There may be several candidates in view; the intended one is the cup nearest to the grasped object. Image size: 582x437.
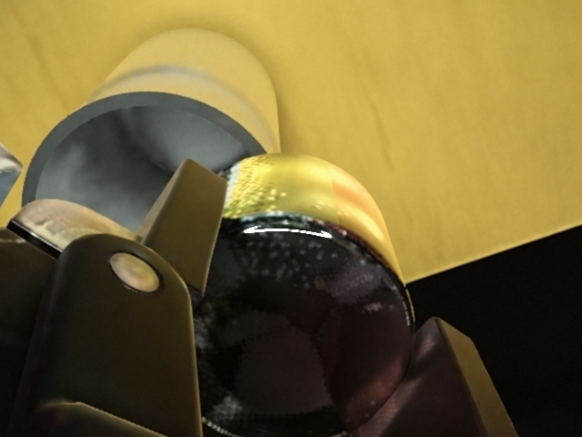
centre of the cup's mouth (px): x=154, y=220
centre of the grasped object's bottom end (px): x=282, y=251
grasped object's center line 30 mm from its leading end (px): x=282, y=337
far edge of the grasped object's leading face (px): x=264, y=341
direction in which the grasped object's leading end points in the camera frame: [0.07, -0.27, 0.96]
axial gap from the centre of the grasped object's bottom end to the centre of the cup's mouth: 23.4 mm
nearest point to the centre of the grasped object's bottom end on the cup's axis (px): x=135, y=276
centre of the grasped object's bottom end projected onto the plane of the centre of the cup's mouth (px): x=281, y=197
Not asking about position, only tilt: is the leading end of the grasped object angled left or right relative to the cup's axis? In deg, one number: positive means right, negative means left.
2
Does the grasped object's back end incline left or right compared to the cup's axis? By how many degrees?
left, 2°
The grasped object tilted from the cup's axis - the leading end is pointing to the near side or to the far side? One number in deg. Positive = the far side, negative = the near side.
5
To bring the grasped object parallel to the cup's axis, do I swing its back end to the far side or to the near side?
far side
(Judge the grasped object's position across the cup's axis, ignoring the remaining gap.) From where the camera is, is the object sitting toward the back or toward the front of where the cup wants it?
front
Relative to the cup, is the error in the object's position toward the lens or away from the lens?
Toward the lens
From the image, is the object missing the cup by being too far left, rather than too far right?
No
